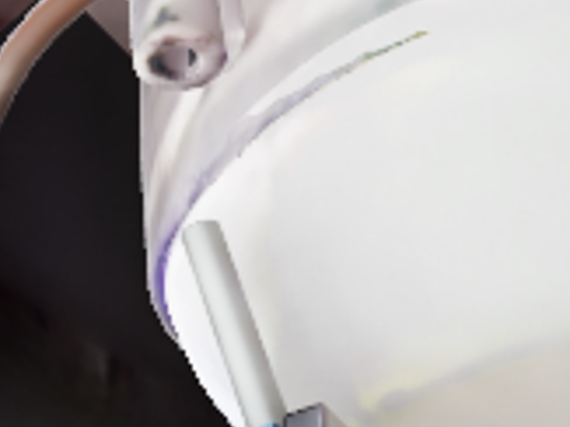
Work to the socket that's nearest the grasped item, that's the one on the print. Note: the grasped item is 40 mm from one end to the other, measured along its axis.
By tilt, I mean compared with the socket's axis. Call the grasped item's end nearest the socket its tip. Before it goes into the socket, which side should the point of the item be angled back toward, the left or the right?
It should be angled back toward the right.

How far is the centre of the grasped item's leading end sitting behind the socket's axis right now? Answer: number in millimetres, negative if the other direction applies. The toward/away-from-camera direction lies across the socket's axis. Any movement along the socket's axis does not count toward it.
+0.6

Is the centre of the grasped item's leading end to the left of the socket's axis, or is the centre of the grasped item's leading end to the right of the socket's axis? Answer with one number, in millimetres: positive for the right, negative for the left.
+0.6

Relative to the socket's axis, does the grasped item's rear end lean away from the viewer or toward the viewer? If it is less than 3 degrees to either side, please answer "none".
away

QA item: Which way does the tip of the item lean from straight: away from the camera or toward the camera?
The tip leans 17° toward the camera.

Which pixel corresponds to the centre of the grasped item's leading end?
[198, 225]

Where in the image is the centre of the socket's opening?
[180, 63]

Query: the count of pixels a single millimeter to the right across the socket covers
6.3

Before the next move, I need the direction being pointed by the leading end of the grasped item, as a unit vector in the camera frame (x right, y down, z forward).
[-0.33, -0.89, 0.33]

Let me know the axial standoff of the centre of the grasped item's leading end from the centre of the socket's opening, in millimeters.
30.1 mm

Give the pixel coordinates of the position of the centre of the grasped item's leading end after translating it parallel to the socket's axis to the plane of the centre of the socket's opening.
[184, 65]

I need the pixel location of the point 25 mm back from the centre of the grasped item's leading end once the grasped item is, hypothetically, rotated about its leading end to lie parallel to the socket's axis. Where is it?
[212, 390]
